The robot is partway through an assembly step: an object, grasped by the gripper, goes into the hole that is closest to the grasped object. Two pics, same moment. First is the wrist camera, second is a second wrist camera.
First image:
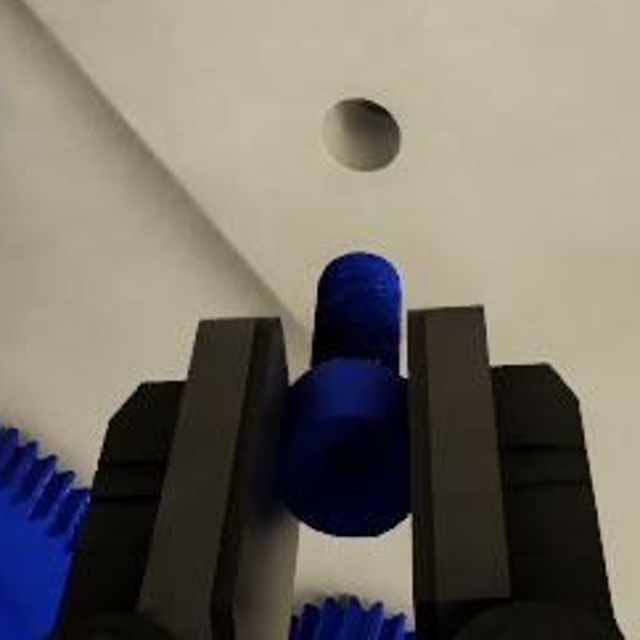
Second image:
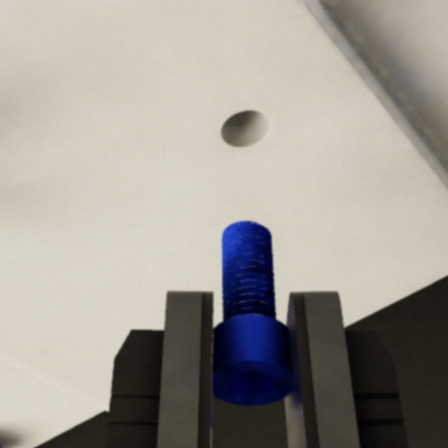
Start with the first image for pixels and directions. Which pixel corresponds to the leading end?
(359, 287)

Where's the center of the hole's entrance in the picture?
(360, 135)

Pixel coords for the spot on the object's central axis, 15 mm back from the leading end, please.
(354, 380)

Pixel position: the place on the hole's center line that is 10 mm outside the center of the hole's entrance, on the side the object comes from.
(341, 179)

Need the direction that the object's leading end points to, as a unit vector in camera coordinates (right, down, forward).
[0.06, -0.35, 0.93]

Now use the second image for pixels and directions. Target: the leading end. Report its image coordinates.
(246, 235)

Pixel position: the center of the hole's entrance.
(245, 129)

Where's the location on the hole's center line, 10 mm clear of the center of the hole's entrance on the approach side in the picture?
(256, 168)

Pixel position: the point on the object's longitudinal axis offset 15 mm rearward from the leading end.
(249, 309)

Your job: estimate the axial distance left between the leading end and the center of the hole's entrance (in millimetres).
27

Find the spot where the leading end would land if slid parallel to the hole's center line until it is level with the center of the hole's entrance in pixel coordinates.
(217, 123)

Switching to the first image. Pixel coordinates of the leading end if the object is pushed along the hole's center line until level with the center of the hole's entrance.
(408, 156)

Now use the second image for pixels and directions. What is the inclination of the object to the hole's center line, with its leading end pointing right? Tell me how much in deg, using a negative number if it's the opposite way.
9

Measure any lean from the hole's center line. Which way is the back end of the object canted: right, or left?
It's canted left.

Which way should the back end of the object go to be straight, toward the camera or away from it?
Away from the camera, by 3°.

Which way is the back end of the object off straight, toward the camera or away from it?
Toward the camera, by 3°.

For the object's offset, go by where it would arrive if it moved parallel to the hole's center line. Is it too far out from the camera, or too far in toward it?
Too far in toward the camera, 3 mm.

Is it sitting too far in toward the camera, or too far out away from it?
Too far in toward the camera

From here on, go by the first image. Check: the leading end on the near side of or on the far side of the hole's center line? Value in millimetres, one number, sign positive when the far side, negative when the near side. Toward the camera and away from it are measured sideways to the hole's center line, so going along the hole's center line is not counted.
0
